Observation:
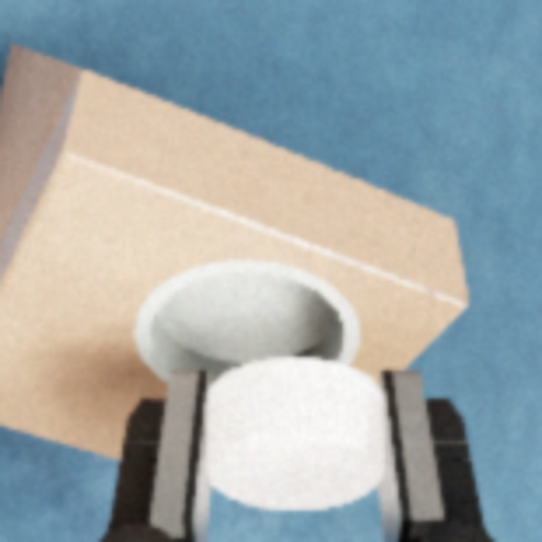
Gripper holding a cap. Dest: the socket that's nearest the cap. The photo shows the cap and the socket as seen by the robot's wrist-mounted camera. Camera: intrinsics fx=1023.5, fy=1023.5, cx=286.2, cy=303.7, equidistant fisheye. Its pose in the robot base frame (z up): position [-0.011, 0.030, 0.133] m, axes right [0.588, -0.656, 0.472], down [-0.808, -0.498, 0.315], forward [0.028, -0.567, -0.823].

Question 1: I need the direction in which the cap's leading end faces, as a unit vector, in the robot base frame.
[0.69, 0.08, -0.72]
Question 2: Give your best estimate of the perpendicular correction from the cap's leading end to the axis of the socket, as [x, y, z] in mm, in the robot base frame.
[-5.7, 5.2, -4.5]
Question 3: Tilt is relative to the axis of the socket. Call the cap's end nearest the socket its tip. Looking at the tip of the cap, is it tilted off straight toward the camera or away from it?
Toward
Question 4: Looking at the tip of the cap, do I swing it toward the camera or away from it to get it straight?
Away
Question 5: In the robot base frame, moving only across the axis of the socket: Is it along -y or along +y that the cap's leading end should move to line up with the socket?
+y
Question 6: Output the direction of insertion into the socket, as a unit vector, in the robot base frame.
[0.62, 0.00, -0.79]
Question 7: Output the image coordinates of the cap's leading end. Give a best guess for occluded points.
[295, 403]
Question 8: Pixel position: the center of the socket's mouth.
[247, 339]
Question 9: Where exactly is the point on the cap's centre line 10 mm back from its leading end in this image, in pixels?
[294, 452]
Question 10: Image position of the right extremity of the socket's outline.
[344, 339]
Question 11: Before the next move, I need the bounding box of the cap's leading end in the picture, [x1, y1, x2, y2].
[206, 356, 383, 443]
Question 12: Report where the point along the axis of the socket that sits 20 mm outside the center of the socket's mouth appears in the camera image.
[245, 425]
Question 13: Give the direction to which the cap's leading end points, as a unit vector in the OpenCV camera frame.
[0.01, -0.82, 0.57]
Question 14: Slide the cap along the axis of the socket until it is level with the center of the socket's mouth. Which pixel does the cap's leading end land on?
[293, 335]
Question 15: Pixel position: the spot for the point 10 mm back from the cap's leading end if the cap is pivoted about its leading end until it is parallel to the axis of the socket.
[295, 449]
